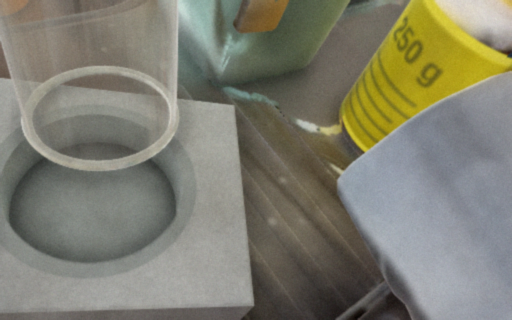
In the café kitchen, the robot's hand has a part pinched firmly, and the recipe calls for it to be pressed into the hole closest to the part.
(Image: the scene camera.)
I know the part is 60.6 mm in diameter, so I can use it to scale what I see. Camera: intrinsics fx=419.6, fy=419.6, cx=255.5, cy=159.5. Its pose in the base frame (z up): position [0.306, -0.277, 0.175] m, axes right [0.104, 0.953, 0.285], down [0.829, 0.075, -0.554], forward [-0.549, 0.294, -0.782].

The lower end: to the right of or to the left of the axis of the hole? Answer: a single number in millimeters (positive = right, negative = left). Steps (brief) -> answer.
Lower end at (104, 116), hole at (97, 180)
Gap along the axis ≈ 4.5 mm
Pushed straight in, it lands at (104, 123)
Its miss has a component of 7.4 px right
Scale that way ≈ 2.64 px/mm
Offset = 7.4 / 2.64 = 2.8 mm
Answer: 2.8

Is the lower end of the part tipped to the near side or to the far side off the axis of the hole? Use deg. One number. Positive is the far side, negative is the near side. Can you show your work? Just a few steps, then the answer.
If it were straight, the part would be seen about 39° from end-on
It's seen about 47° from end-on
Its upper end leans 47 - 39 = 8° to the far side, so its lower end points to the near side
Answer: -8

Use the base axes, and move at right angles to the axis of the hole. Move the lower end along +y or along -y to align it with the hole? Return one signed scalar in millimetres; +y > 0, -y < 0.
0.0

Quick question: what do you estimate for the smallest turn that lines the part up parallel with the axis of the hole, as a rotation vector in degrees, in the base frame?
[-6, 7, 0]

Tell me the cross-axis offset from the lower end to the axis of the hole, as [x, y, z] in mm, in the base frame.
[28.4, 0.0, 0.0]

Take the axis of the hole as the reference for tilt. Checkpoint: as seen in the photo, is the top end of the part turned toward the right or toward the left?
left

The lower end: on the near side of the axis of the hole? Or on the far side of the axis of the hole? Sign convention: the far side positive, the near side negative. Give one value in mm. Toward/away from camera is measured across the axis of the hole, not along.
28.2

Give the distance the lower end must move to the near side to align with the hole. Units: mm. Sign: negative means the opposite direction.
28.2
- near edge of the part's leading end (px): (104, 172)
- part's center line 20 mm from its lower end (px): (99, 77)
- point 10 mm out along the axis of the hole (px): (97, 166)
